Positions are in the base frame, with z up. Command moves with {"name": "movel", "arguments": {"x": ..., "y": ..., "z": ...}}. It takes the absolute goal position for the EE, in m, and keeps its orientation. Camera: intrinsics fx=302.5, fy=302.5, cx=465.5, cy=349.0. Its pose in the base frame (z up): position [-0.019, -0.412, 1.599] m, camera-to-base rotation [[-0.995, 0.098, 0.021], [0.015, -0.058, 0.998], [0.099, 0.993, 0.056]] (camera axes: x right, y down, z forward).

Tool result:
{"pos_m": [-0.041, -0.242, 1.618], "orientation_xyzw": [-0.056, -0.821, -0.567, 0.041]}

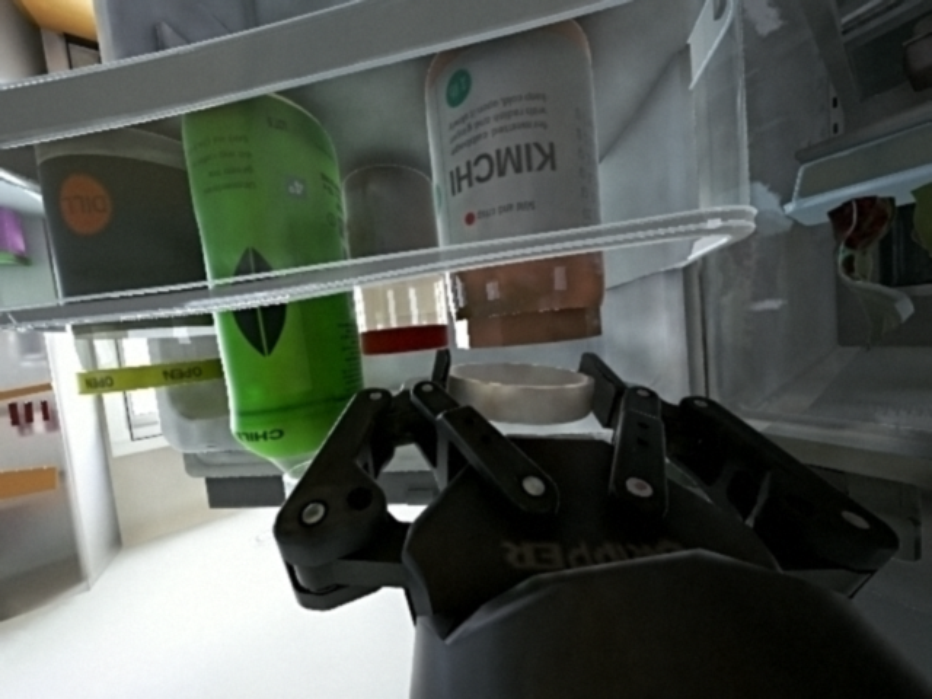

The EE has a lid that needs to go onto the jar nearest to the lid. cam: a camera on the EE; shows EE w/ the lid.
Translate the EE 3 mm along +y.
{"name": "movel", "arguments": {"x": -0.041, "y": -0.239, "z": 1.618}}
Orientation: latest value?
[-0.056, -0.821, -0.567, 0.041]
